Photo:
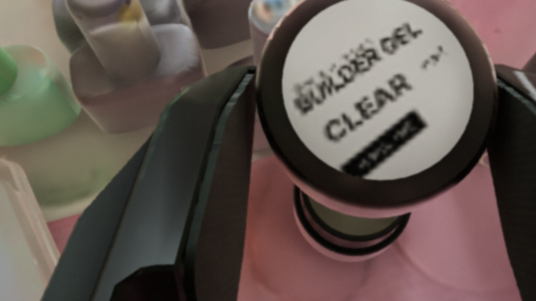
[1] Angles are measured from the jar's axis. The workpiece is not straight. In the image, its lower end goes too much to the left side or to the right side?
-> right
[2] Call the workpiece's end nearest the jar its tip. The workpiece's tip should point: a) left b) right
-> a
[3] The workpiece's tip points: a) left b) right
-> b
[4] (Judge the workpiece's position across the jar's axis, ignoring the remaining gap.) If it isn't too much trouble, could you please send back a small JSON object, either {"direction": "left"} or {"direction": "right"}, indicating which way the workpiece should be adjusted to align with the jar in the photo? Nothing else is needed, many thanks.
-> {"direction": "right"}
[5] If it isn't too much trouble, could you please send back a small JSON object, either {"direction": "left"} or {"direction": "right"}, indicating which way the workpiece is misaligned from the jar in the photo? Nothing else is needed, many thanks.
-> {"direction": "left"}
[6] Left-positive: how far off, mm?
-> 5.5 mm
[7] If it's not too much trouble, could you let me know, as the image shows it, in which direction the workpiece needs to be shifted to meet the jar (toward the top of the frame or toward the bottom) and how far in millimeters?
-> Toward the top of the frame, 4.5 mm
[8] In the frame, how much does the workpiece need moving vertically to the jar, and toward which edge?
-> 4.5 mm, toward the top edge
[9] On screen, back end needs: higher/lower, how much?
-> Higher, 7°
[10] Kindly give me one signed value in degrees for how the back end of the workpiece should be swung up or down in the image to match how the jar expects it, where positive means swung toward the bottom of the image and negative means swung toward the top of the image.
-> -7°
